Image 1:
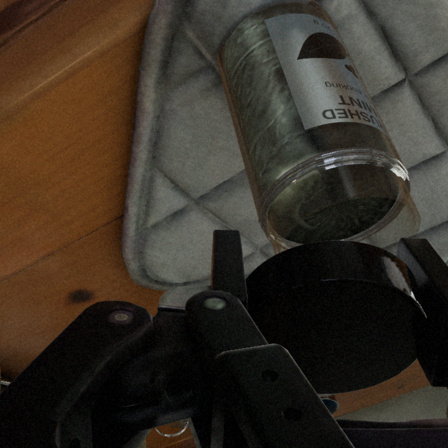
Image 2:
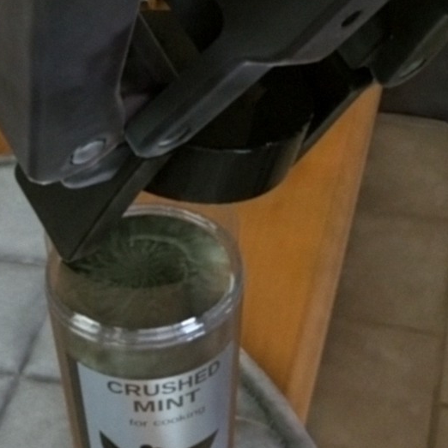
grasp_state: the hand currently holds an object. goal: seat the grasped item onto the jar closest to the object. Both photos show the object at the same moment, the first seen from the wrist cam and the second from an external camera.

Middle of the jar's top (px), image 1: (347, 241)
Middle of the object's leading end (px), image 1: (326, 303)
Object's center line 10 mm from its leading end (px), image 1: (331, 335)
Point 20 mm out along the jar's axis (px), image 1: (371, 306)
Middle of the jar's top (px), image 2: (140, 224)
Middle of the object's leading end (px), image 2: (181, 128)
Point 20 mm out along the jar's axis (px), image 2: (135, 141)
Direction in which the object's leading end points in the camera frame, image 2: [-0.17, 0.62, 0.77]
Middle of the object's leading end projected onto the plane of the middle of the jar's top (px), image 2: (182, 200)
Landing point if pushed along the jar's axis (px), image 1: (307, 246)
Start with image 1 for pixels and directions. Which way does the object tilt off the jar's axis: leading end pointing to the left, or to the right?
Right
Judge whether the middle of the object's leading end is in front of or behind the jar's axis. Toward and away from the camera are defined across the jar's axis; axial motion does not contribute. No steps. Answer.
In front
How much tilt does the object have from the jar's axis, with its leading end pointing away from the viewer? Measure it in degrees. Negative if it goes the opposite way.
13
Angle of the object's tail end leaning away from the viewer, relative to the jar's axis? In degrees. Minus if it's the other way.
-13
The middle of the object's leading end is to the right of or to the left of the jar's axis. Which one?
Left
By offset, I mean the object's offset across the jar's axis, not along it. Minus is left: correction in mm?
11 mm
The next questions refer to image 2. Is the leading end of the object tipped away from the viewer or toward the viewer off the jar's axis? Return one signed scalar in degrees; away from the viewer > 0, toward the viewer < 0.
2
